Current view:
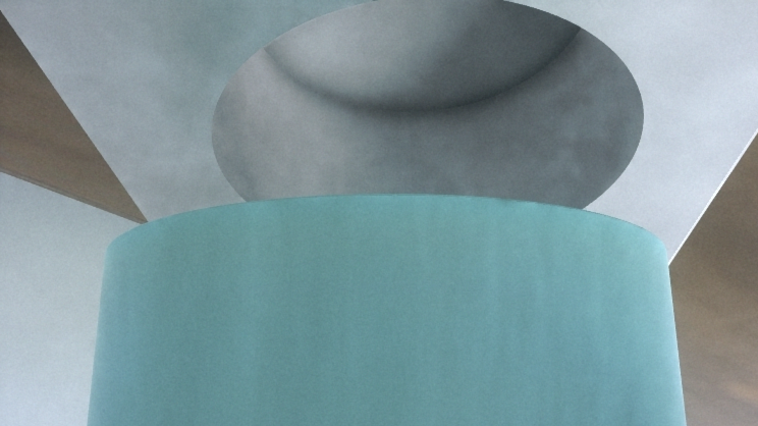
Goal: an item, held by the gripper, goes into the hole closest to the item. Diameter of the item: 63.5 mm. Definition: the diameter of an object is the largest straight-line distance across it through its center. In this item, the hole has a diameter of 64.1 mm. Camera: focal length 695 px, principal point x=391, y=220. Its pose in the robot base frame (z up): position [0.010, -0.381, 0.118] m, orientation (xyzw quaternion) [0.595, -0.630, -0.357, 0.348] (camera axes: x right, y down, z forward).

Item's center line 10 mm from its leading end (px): x=387, y=354
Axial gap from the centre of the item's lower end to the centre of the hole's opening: 24.8 mm
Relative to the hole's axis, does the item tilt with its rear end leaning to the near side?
No
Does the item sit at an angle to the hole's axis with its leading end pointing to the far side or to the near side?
Near side
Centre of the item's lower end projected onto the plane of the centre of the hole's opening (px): x=384, y=110
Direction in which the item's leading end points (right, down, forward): [-0.01, -0.96, 0.26]
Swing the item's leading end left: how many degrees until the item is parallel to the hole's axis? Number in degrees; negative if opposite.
+1
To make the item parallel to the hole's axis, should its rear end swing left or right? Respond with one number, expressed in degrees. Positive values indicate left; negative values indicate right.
-1
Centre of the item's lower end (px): x=386, y=271
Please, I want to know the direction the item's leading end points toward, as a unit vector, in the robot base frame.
[0.26, -0.02, -0.97]
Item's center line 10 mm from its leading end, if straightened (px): x=387, y=350
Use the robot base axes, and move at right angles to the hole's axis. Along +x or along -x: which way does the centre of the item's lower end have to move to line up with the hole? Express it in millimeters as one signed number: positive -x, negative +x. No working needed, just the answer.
+11.8
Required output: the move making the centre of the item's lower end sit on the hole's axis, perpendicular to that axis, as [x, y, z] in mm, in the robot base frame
[-11.8, -5.6, 0.0]
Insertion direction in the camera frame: [-0.01, -0.86, 0.50]
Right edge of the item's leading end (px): x=651, y=268
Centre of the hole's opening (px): x=425, y=158
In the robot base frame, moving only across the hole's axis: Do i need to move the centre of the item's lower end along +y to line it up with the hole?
No
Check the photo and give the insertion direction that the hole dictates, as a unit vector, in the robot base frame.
[0.00, 0.00, -1.00]
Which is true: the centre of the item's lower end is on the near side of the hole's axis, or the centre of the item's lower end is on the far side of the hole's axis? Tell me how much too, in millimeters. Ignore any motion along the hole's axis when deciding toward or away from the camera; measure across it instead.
11.7 mm to the near side
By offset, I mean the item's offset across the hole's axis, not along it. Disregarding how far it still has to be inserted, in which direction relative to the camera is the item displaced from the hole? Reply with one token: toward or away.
toward
